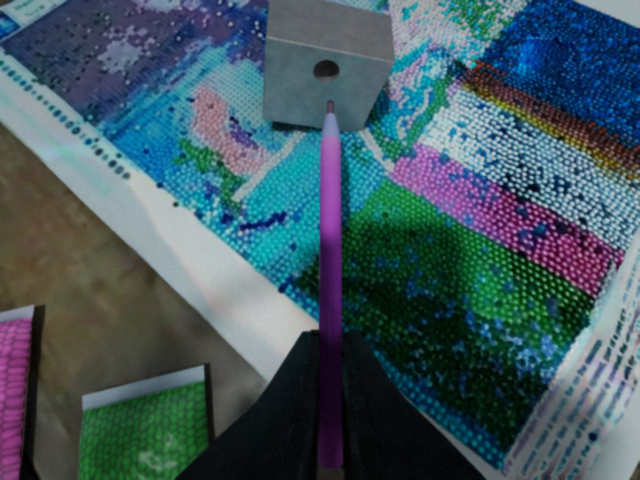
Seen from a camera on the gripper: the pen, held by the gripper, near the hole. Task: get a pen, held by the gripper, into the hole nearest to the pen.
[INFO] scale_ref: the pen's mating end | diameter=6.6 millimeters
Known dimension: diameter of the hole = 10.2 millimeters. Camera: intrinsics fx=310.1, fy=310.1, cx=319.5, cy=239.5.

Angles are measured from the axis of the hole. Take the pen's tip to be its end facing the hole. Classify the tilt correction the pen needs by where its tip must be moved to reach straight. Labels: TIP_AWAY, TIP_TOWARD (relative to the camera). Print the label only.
TIP_AWAY
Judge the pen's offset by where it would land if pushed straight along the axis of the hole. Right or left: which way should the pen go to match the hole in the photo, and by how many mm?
Left, 1.6 mm
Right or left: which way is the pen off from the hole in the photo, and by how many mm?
Right, 1.6 mm
